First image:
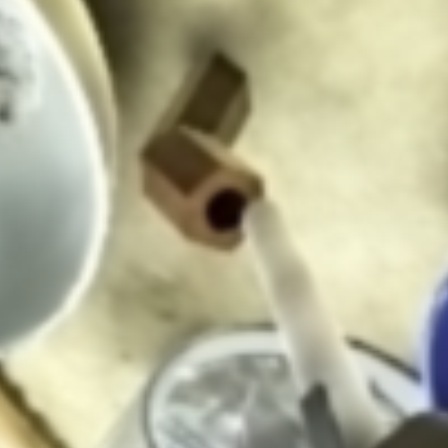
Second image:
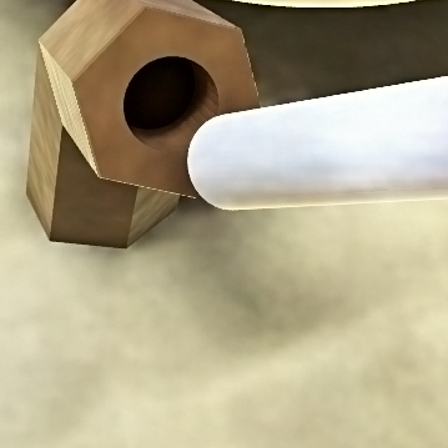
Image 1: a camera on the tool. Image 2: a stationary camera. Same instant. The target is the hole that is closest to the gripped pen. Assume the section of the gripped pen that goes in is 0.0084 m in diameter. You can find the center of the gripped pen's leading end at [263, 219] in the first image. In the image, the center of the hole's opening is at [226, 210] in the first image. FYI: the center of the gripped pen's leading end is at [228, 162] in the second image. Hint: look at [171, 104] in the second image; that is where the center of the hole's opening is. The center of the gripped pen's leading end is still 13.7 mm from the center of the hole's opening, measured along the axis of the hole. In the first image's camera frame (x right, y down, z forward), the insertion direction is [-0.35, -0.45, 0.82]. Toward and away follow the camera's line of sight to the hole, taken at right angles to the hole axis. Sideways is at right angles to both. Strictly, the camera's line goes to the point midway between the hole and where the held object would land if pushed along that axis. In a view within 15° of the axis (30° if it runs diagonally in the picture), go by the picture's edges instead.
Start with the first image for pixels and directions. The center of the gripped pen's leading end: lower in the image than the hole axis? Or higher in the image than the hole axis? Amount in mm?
Higher, 3.4 mm
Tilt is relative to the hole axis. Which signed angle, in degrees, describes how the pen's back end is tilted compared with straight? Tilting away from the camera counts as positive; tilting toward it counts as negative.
-18°
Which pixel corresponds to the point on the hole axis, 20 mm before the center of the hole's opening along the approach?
[268, 248]
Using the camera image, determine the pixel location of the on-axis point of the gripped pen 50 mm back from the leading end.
[298, 307]
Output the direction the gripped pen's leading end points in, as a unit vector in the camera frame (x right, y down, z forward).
[-0.03, -0.37, 0.93]
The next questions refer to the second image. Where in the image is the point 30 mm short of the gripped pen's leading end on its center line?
[412, 141]
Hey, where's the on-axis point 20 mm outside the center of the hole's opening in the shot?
[218, 148]
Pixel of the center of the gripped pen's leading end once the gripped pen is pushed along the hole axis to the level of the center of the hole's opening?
[195, 131]
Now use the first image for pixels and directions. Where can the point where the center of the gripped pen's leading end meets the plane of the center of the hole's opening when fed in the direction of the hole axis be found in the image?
[234, 194]
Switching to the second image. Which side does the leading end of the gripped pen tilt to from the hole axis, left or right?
Left
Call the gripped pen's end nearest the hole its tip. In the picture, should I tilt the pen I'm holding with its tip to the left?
No
